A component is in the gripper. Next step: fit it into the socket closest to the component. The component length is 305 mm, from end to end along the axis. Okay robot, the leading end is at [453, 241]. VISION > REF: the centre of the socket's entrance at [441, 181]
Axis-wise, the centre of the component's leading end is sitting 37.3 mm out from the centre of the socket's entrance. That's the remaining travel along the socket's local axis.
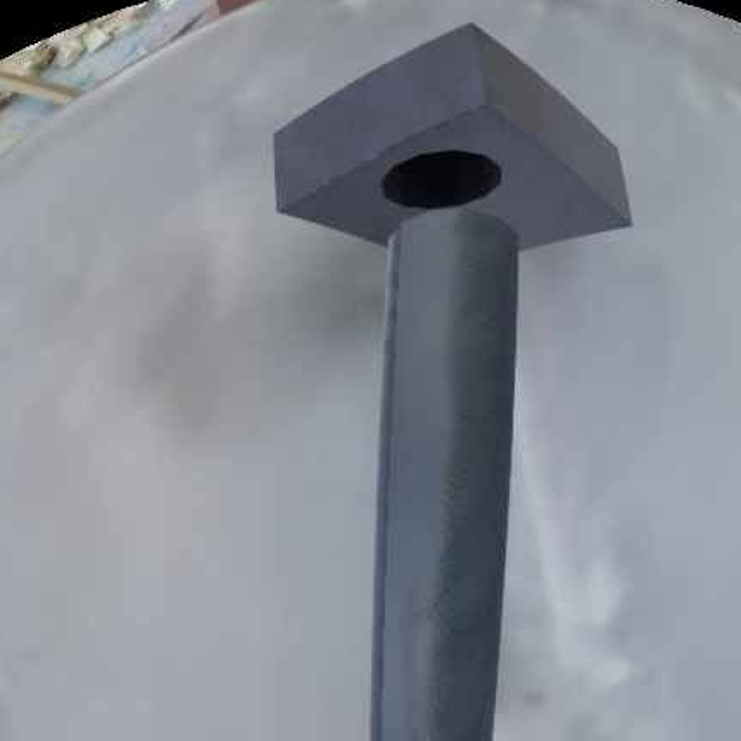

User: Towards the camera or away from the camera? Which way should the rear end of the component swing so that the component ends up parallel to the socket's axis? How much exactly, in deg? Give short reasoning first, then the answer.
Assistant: If it were straight, the component would be seen about 61° from end-on
It's seen about 56° from end-on
Its rear end leans 61 - 56 = 5° towards the camera, so its leading end points away from the camera
Answer: 5 deg away

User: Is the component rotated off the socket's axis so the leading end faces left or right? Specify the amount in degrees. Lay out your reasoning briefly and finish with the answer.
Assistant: Leading end at [453, 241]
50 mm back along its center line: [449, 385]
If it were straight, that would be at [467, 389]
The difference has a component of 17.8 px left
At about 3.76 px/mm, that's 17.8 / 3.76 = 4.7 mm
Its rear end leans asin(4.7 / 50) = 5° that way, so its leading end points right
Answer: 5 deg right

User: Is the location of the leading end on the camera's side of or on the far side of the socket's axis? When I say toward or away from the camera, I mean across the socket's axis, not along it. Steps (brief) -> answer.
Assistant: Leading end at [453, 241], socket at [441, 181]
Gap along the axis ≈ 37.3 mm
Pushed straight in, it lands at [443, 151]
Its miss has a component of 30.2 px towards the camera
Scale that way ≈ 1.58 px/mm
Offset = 30.2 / 1.58 = 19.1 mm
Answer: Camera's side
